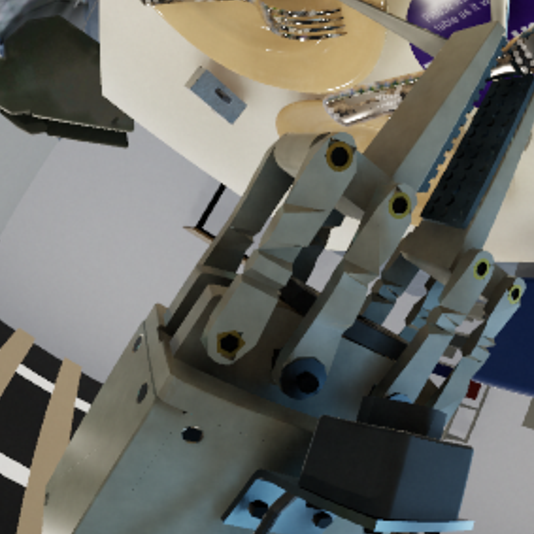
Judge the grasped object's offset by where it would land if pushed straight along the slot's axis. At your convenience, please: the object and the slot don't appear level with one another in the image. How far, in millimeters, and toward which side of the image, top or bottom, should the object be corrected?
Toward the bottom, 12 mm
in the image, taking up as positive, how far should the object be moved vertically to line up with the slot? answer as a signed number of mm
-12 mm
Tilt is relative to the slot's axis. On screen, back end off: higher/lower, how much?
Higher, 16°
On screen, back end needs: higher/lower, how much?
Lower, 16°
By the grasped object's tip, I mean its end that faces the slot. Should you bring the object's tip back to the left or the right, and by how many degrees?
The right, 6°
